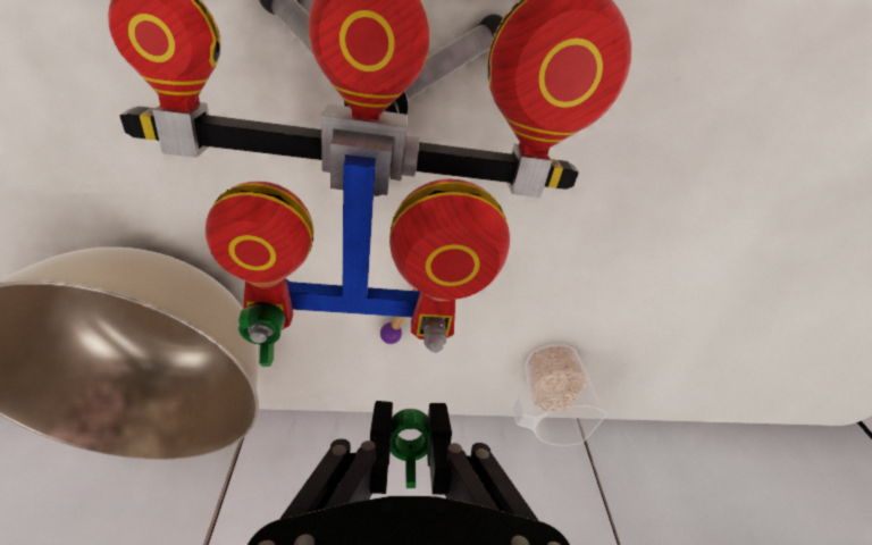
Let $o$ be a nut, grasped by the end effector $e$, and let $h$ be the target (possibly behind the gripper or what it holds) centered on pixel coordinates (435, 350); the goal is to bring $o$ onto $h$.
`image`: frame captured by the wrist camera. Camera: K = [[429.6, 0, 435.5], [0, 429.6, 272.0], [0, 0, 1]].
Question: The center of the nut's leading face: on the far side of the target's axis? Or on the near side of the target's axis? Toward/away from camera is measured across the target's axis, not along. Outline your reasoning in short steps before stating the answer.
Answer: Leading end at (409, 426), target at (435, 350)
Gap along the axis ≈ 31.5 mm
Pushed straight on, it lands at (411, 367)
Its miss has a component of 17.2 px to the far side
Scale that way ≈ 1.36 px/mm
Offset = 17.2 / 1.36 = 12.6 mm
So: Far side

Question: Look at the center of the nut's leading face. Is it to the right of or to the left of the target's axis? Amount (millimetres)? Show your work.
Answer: Leading end at (409, 426), target at (435, 350)
Gap along the axis ≈ 31.5 mm
Pushed straight on, it lands at (411, 367)
Its miss has a component of 24.6 px left
Scale that way ≈ 2.1 px/mm
Offset = 24.6 / 2.1 = 11.7 mm
So: 11.7 mm left

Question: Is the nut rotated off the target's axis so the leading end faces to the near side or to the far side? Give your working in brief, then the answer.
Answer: If it were straight, the nut would be seen about 59° from end-on
It's seen about 35° from end-on
Its back end leans 59 - 35 = 24° to the near side, so its leading end points to the far side
So: Far side

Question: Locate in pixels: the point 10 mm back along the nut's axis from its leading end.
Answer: (410, 441)

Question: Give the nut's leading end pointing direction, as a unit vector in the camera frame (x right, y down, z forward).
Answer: [-0.07, -0.26, 0.96]

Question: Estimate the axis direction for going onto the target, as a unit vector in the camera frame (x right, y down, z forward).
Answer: [-0.03, -0.63, 0.78]
